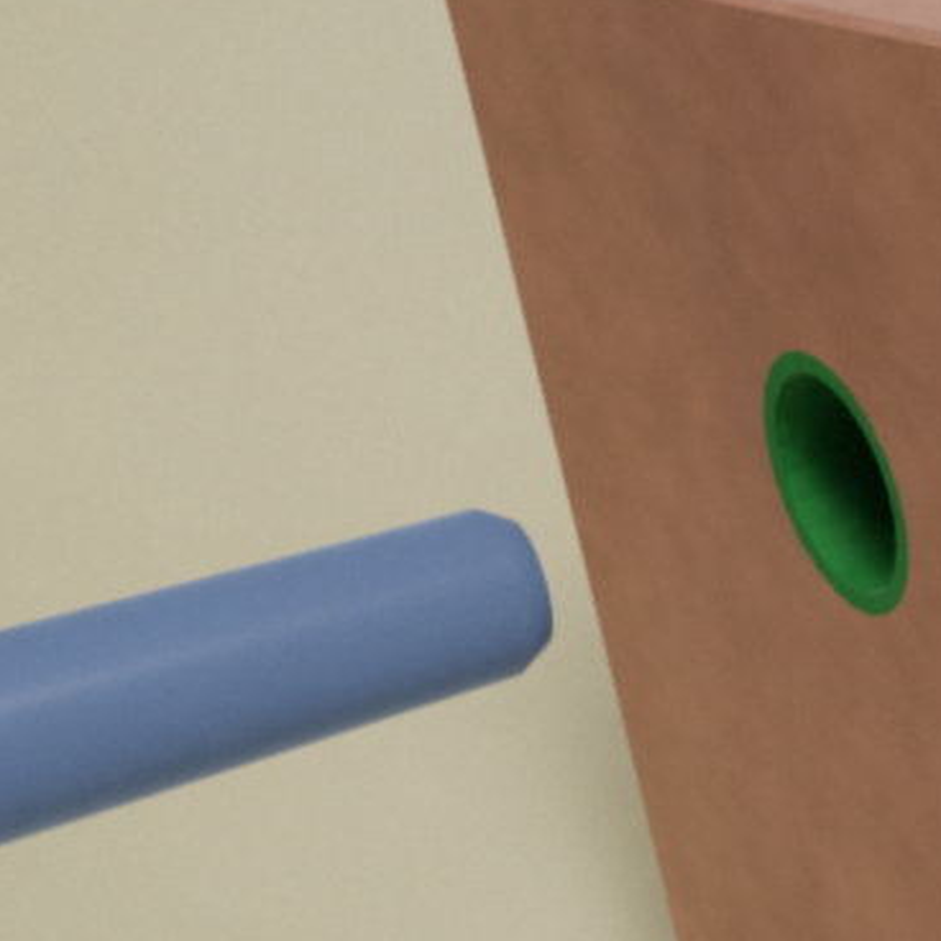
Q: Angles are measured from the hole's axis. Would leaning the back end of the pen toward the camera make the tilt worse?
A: No

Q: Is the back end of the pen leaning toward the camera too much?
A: No

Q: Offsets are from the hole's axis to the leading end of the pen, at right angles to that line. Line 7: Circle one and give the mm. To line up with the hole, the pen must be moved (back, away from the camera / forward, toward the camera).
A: Forward, toward the camera, 9.6 mm

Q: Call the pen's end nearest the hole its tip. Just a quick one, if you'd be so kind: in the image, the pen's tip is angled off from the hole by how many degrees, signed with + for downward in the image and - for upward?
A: +4°

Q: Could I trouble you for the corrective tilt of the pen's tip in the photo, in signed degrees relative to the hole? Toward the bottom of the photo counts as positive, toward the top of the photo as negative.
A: -4°
